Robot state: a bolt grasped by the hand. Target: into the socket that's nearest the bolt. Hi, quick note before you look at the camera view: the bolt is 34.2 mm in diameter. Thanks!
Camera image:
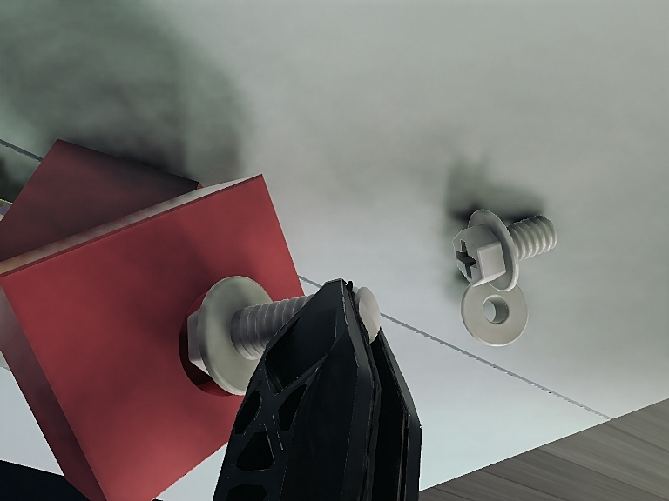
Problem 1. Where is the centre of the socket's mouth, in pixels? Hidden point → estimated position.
(230, 339)
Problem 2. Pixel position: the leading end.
(212, 339)
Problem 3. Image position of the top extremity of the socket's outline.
(240, 284)
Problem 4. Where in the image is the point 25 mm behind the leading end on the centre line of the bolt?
(278, 328)
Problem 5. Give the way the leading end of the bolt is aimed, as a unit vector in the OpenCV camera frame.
[-0.85, 0.20, 0.49]
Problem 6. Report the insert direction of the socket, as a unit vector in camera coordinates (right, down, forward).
[-0.68, 0.04, 0.73]
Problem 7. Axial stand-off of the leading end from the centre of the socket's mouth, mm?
6 mm
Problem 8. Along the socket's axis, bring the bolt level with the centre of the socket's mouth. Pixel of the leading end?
(202, 337)
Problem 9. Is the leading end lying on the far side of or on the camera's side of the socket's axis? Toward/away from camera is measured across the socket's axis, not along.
camera's side
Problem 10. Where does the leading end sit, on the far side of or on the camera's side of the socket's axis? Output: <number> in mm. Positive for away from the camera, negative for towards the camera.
-10
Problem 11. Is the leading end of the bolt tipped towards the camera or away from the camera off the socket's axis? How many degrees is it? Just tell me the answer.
14° towards
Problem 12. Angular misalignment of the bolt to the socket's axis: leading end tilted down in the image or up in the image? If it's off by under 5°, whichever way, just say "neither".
down
